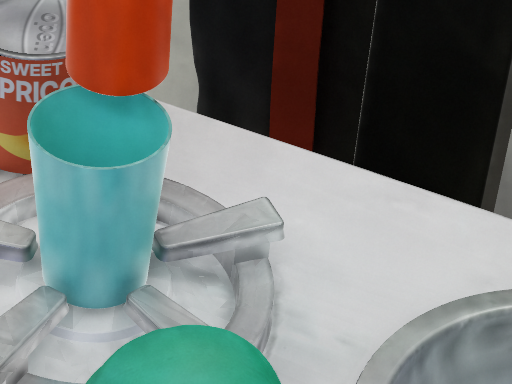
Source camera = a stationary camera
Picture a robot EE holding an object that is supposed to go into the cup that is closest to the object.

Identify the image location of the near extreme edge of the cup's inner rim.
(98, 167)
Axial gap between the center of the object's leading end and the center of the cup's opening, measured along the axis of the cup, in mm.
14.7 mm
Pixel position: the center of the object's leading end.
(117, 66)
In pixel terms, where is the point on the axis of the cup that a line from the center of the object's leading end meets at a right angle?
(101, 88)
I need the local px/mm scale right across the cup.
3.0
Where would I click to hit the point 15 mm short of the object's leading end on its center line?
(118, 29)
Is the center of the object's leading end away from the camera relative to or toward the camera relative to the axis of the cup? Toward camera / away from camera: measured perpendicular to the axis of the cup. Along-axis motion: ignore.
Away
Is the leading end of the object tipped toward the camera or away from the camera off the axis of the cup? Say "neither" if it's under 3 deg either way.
neither
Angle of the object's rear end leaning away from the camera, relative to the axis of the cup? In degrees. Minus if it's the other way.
-0.7
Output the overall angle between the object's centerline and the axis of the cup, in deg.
0.7 deg
